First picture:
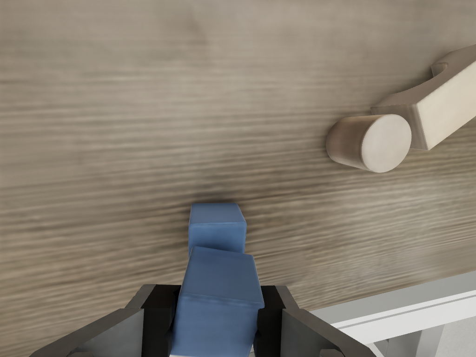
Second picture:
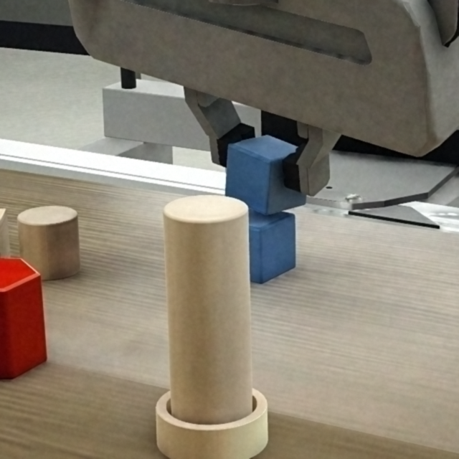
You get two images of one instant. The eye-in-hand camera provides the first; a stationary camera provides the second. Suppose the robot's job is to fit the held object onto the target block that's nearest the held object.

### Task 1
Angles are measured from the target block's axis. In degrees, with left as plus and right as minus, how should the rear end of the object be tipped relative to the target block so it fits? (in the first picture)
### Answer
-7.2°

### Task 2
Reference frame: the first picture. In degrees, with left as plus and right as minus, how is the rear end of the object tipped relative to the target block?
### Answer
+7.2°

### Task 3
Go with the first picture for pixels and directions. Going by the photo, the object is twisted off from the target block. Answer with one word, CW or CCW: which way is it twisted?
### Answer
CW

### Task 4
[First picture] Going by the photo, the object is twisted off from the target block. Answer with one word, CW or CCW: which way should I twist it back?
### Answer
CCW

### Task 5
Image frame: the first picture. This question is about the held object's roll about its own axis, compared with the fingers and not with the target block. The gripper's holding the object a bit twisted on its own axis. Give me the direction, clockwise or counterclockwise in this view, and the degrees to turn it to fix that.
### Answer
Counterclockwise, 8.6°

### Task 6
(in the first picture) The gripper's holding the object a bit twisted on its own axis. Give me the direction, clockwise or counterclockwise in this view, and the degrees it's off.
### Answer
Clockwise, 8.6°

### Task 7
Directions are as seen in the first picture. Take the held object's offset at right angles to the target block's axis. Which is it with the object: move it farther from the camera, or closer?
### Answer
Move it closer to the camera, 9 mm.

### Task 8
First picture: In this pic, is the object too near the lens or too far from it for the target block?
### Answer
Too far

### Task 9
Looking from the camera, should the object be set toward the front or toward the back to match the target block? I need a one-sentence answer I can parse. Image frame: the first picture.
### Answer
It should be set toward the front.

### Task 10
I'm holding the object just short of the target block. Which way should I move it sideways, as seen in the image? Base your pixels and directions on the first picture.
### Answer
Right.

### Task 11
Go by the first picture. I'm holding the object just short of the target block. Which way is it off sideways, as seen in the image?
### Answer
Left.

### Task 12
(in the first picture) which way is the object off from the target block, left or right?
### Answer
left
